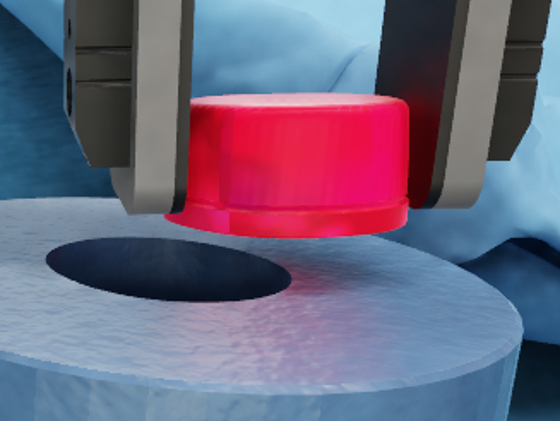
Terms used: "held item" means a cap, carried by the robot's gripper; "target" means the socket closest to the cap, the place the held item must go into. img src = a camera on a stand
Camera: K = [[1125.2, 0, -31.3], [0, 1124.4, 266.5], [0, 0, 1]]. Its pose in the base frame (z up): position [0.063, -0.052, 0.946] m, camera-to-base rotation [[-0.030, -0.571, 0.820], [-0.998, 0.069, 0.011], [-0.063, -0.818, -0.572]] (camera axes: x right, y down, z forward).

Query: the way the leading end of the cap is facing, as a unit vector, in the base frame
[-0.40, 0.06, -0.92]
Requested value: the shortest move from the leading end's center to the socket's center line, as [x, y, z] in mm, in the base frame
[-0.5, 15.1, 2.0]
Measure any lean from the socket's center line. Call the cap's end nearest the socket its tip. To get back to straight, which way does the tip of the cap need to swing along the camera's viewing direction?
Away from the camera
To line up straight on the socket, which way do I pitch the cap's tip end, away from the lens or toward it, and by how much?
Away from the lens, 3.4°
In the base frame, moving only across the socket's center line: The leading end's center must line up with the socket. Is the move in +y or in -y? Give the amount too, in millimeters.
15 mm +y
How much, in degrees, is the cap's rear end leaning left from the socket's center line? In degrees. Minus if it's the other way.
+4.1
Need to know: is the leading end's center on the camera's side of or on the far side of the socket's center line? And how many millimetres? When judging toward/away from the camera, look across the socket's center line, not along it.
5 mm to the far side
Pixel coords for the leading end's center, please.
(281, 219)
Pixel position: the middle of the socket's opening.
(166, 266)
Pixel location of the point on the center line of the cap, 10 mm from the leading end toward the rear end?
(285, 145)
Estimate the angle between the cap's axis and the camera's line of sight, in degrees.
81.1
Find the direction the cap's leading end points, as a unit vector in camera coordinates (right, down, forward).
[0.01, 0.98, 0.20]
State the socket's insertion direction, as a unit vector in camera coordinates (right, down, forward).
[-0.04, 0.96, 0.27]
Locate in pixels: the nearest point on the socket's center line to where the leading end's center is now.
(171, 216)
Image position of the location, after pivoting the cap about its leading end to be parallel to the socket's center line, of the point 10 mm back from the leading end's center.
(290, 146)
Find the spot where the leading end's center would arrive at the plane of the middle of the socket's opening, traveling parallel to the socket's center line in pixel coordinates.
(275, 268)
